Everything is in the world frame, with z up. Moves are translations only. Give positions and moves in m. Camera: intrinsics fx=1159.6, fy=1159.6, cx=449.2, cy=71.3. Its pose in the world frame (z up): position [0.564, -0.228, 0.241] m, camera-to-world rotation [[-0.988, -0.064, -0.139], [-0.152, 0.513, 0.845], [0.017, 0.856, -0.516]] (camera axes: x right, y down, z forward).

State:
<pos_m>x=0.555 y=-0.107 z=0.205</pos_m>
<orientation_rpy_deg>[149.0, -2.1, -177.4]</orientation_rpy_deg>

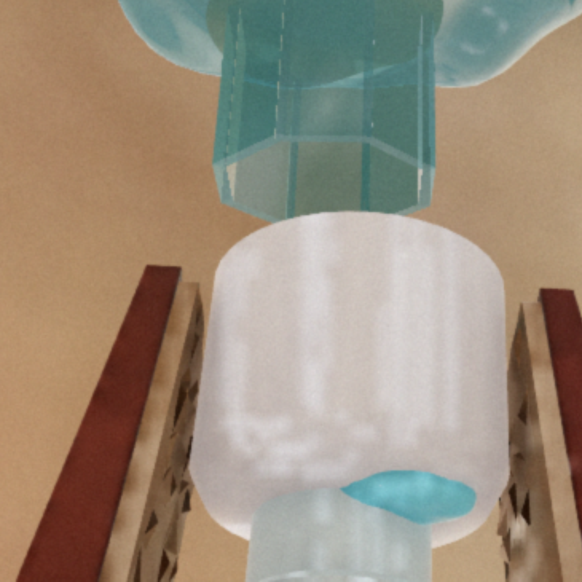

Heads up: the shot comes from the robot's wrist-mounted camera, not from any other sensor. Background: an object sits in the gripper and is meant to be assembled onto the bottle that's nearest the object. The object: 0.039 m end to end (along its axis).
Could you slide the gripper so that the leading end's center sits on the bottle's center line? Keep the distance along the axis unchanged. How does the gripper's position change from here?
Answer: x=0.004 y=-0.002 z=0.000

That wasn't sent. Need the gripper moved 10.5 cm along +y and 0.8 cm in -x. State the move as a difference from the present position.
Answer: x=-0.008 y=0.105 z=0.000
